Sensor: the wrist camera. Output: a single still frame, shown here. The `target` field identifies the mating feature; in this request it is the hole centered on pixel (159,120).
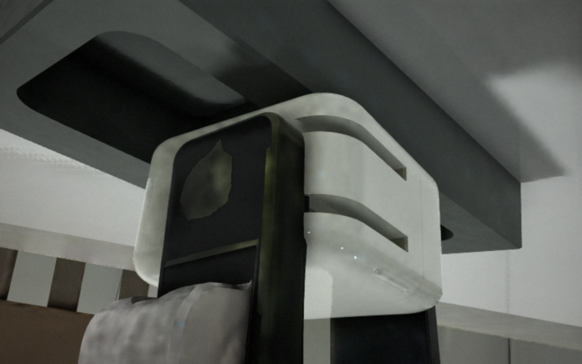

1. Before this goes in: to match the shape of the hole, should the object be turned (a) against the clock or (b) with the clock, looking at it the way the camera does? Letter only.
a

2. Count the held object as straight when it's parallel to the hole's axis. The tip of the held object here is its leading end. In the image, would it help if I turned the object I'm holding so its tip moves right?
Yes

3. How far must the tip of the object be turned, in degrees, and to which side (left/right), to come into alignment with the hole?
3.6 degrees, right

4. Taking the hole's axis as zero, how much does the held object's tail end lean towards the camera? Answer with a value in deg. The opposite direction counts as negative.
2.9

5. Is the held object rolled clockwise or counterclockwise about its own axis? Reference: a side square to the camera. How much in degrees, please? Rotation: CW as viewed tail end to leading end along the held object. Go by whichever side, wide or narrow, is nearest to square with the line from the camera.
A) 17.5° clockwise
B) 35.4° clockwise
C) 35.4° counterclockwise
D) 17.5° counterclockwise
C

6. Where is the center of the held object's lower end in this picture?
(300, 159)

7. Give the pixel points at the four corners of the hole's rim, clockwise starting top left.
(3, 97), (122, 18), (316, 143), (180, 178)

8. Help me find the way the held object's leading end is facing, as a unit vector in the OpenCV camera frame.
[0.07, -0.91, 0.40]

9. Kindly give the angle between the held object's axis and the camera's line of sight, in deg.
63.7°

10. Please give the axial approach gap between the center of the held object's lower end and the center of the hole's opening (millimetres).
4.4 mm

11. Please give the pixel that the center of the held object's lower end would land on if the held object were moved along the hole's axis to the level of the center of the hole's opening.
(303, 139)
